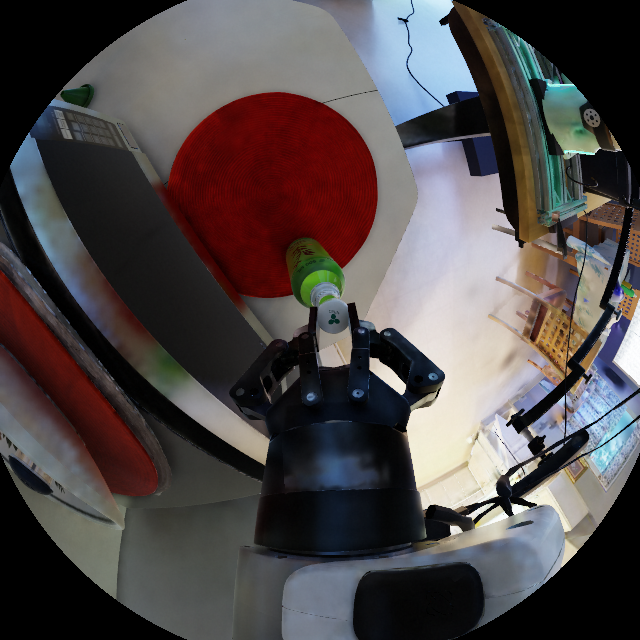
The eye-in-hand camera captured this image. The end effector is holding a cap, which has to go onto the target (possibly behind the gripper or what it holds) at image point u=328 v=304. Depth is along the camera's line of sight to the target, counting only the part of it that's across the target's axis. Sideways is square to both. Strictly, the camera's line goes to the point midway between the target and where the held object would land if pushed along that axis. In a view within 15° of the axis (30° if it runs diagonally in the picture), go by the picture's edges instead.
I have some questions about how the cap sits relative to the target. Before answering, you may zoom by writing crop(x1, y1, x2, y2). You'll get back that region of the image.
crop(280, 260, 380, 360)
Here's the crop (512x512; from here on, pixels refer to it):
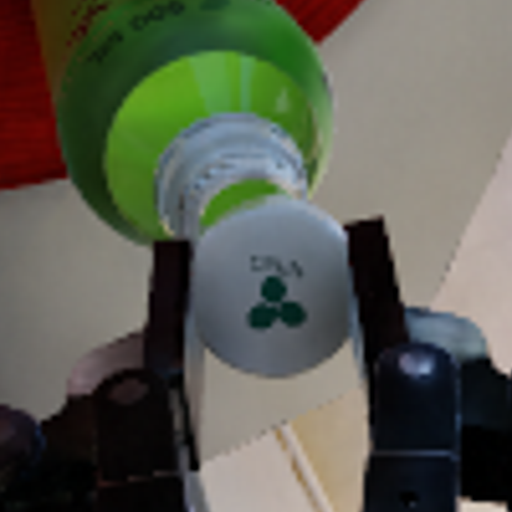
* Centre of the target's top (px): [250, 229]
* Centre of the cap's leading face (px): [275, 277]
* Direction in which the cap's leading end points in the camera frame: [0.07, -0.19, 0.98]
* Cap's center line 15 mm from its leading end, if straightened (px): [295, 318]
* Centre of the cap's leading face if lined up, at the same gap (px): [272, 275]
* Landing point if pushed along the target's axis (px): [252, 230]
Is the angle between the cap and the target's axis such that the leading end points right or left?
Right
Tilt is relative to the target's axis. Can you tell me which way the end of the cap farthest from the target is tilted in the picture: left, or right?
Left
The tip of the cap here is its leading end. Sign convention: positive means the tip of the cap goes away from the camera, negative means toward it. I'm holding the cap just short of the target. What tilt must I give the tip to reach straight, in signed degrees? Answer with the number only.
-23
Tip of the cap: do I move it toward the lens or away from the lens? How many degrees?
Toward the lens, 23°
